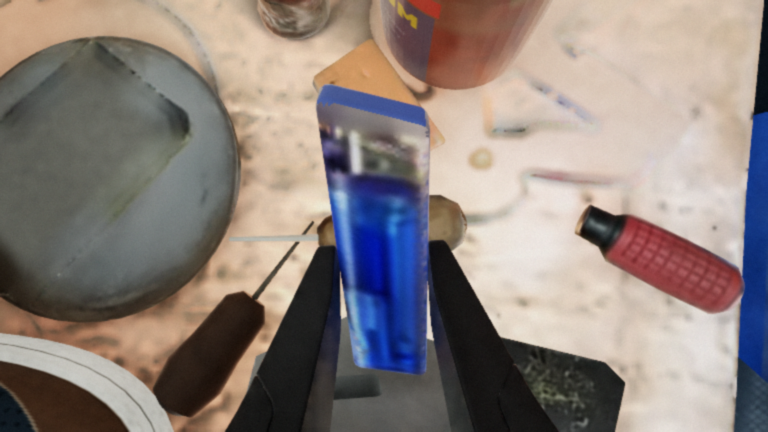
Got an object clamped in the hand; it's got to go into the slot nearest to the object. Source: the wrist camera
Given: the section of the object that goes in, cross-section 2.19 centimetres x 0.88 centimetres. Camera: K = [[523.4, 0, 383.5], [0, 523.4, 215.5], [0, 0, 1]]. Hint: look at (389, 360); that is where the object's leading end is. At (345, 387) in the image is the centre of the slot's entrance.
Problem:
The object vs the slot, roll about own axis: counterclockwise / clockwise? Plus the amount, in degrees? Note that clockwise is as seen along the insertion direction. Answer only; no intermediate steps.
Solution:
Clockwise, 14°
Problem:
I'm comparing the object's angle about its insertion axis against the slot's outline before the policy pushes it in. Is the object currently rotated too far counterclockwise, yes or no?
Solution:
No.
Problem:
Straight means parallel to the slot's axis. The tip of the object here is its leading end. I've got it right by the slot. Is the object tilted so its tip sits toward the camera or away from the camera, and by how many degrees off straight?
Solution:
Tip away from the camera, 12°
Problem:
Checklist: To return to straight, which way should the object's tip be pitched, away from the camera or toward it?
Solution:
The tip should be pitched 12° toward the camera.
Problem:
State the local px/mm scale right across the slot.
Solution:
3.3
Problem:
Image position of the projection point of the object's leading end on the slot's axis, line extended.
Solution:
(340, 350)
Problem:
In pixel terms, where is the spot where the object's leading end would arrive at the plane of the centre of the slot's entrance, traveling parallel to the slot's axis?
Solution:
(392, 398)
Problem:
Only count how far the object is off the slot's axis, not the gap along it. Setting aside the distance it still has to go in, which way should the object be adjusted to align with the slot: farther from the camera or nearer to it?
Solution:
Farther
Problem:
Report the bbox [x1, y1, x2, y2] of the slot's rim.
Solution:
[309, 374, 382, 400]
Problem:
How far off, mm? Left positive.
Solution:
-13.8 mm
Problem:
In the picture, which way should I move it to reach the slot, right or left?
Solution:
left
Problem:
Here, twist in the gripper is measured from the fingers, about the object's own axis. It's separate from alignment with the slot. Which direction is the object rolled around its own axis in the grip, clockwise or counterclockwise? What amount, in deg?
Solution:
Clockwise, 12°
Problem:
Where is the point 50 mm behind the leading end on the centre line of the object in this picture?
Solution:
(380, 226)
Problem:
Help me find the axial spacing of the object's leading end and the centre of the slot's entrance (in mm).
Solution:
14.5 mm
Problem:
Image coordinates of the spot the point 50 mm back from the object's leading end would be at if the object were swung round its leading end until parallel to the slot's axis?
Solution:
(376, 203)
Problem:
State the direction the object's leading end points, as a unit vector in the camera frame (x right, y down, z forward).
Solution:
[0.05, 0.78, 0.63]
